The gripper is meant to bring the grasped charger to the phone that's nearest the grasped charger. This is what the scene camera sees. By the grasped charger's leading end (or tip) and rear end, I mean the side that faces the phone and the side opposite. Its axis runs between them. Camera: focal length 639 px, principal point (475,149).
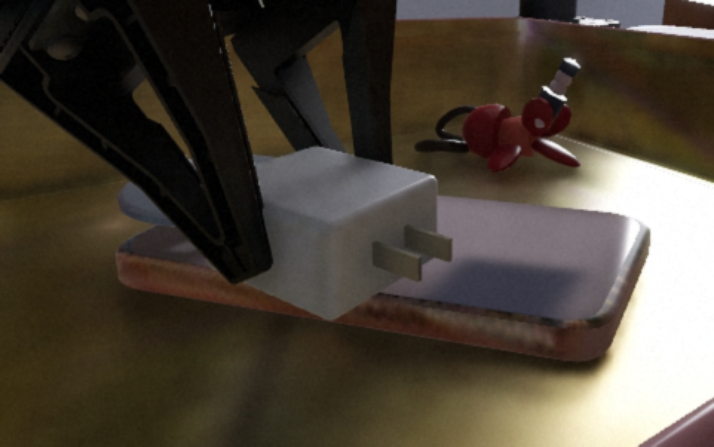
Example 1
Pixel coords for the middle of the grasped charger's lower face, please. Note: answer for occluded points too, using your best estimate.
(324,263)

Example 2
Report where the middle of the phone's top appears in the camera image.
(400,231)

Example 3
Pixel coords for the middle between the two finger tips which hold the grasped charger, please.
(322,236)

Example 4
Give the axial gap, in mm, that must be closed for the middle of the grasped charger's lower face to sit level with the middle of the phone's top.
2.1 mm

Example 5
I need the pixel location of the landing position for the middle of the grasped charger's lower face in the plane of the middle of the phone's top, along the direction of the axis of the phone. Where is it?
(325,270)

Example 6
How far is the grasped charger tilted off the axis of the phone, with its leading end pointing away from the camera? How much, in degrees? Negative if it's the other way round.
0

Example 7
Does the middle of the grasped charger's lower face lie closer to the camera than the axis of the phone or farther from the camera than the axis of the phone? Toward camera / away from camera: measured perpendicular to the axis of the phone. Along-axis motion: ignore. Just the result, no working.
Closer

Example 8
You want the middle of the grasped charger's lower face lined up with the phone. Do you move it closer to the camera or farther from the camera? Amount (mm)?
23.2 mm farther

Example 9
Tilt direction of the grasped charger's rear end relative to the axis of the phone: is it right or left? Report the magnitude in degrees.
1° left
